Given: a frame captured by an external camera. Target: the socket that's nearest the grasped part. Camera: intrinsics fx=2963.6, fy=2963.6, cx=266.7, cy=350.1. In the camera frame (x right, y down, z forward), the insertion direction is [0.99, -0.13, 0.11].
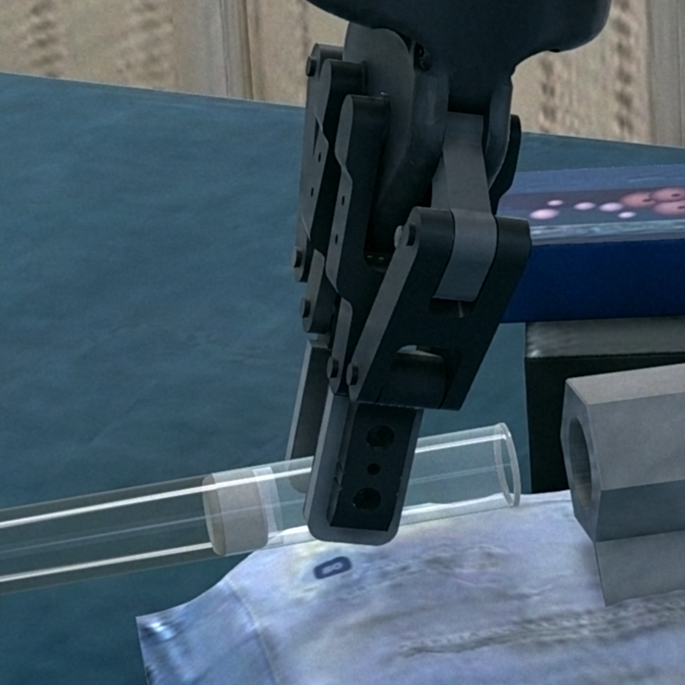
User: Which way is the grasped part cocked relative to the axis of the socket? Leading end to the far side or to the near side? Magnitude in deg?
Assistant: 0.0 degrees

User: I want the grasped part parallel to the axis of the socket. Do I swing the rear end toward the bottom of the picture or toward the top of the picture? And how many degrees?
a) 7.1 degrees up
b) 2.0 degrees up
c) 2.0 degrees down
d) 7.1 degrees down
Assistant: b

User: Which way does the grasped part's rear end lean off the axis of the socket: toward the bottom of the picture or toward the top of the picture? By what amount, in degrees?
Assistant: 2.0 degrees down

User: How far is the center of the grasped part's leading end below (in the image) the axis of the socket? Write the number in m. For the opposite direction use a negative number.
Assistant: -0.0016
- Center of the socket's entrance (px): (580, 462)
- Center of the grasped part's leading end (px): (510, 465)
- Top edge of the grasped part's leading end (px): (502, 422)
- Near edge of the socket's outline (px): (589, 461)
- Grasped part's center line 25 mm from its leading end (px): (409, 482)
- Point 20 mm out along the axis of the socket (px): (499, 473)
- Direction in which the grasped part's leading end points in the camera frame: [0.98, -0.16, 0.11]
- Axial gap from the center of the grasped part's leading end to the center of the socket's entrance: 0.0173 m
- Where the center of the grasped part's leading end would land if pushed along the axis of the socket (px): (580, 455)
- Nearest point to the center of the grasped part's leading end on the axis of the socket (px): (510, 471)
